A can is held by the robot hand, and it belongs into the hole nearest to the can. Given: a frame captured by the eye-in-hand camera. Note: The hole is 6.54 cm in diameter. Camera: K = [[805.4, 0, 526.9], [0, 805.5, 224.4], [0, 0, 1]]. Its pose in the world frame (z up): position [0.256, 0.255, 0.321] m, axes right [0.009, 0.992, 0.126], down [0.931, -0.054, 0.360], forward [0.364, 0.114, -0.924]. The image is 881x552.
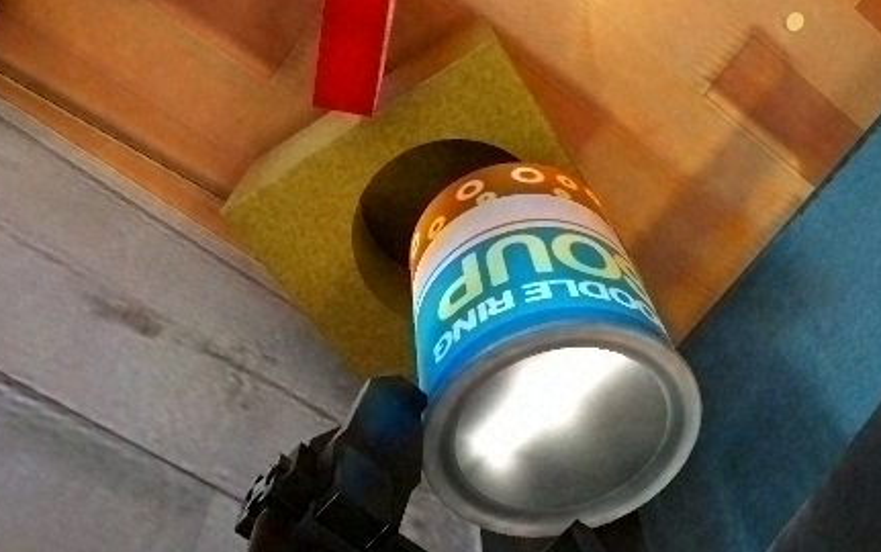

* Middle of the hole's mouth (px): x=455, y=238
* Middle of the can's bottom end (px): x=512, y=254
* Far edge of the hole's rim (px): x=474, y=326
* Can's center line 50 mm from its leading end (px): x=540, y=354
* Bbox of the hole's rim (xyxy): [352, 139, 556, 328]
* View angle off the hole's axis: 22°
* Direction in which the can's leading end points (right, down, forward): [-0.16, -0.49, 0.85]
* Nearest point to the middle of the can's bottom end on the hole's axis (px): x=457, y=248
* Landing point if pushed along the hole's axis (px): x=509, y=244
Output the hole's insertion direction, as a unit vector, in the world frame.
[0.00, 0.00, -1.00]
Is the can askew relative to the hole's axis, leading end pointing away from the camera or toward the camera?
Toward
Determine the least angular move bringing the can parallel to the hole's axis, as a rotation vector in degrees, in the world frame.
[2, -9, 0]
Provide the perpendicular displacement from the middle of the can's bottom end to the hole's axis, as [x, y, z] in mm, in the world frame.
[-3.1, -17.1, 0.0]
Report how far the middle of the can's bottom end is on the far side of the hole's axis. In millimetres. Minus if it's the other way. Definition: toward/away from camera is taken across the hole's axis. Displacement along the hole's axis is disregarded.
+6
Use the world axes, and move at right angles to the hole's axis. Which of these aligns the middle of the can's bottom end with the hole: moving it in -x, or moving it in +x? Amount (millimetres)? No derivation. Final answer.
-x, 3 mm
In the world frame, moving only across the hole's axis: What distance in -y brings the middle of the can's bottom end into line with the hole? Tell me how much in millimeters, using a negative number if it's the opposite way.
+17
